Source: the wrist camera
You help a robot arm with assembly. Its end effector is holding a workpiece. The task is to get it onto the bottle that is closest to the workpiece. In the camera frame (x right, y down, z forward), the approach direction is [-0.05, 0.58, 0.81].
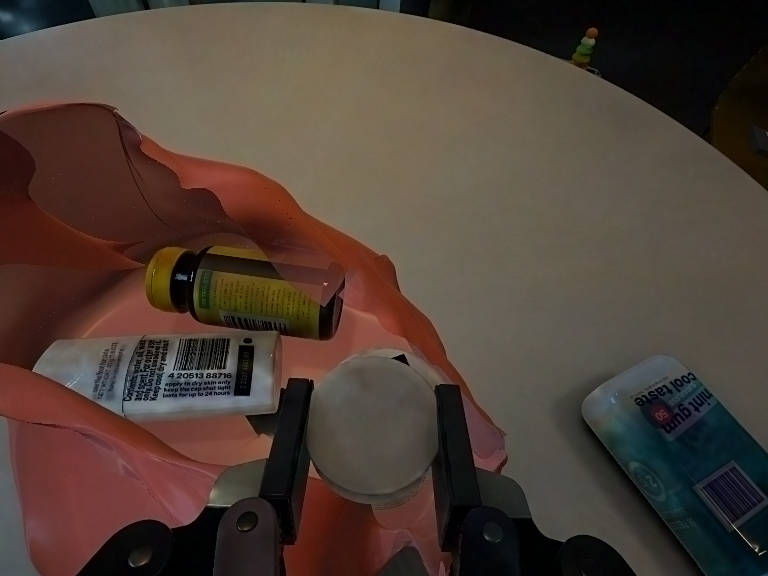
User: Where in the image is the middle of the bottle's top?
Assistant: (389, 387)

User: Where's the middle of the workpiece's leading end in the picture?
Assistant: (372, 432)

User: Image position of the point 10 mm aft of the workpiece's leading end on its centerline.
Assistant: (373, 421)

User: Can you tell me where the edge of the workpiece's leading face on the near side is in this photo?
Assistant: (362, 503)

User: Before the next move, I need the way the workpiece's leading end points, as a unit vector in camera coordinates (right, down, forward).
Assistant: [-0.04, 0.59, 0.81]

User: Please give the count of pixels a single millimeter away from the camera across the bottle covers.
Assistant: 2.7

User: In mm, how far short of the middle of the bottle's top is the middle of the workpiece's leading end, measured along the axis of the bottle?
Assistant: 12 mm

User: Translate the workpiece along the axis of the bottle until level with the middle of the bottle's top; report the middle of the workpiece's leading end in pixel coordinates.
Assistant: (371, 443)

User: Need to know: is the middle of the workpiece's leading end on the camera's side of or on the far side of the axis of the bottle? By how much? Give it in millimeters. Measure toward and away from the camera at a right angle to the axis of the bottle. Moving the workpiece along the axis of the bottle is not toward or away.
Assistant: 20 mm to the camera's side

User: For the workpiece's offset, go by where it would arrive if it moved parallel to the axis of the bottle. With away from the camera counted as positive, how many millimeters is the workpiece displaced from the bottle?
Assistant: -20 mm

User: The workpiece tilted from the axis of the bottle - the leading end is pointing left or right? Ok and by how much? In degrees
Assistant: 1 degree right

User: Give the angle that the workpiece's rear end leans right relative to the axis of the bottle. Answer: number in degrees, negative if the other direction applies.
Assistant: -1

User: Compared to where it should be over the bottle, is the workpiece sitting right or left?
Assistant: left

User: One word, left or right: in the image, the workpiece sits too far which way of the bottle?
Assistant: left

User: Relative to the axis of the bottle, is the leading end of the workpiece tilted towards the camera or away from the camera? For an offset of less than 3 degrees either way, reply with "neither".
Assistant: neither

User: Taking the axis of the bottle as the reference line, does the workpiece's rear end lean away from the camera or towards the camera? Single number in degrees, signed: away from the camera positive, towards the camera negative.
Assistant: 1

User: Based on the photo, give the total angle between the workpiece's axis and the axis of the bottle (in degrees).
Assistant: 1
